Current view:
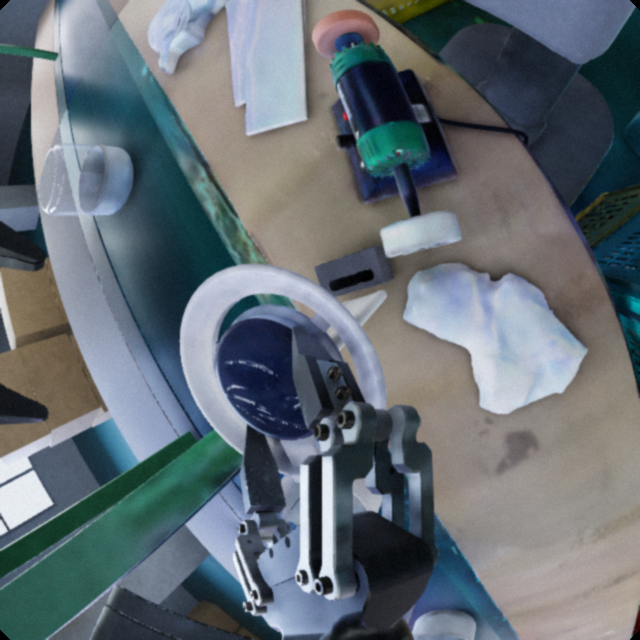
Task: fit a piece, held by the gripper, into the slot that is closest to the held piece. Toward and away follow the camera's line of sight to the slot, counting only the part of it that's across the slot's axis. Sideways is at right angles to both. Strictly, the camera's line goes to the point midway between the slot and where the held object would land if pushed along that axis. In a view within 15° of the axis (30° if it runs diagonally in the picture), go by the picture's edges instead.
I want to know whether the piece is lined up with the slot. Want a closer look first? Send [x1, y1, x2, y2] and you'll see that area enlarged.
[270, 250, 410, 390]
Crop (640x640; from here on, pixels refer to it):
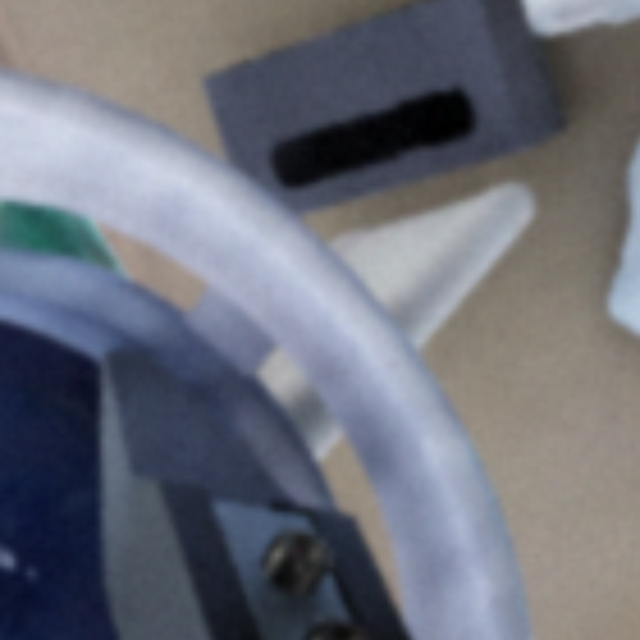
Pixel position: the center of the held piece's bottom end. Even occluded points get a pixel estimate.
(431, 228)
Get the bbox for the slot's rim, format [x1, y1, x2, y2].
[265, 82, 480, 193]
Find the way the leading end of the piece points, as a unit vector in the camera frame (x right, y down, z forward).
[0.39, -0.29, 0.87]
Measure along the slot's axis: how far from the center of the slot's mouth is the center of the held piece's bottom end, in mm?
Can't tell exactly from this far: roughly 0 to 17 mm. A closer look would settle it.
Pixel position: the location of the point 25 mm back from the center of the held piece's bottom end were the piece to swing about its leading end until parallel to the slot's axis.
(400, 246)
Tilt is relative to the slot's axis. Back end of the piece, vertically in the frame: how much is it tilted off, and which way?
4.2°, down
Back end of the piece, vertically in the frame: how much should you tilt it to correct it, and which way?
4.2°, up
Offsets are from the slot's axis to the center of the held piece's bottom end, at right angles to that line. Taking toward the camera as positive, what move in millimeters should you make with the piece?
-8 mm
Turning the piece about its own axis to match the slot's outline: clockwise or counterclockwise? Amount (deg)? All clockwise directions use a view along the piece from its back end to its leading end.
clockwise, 1.5 degrees
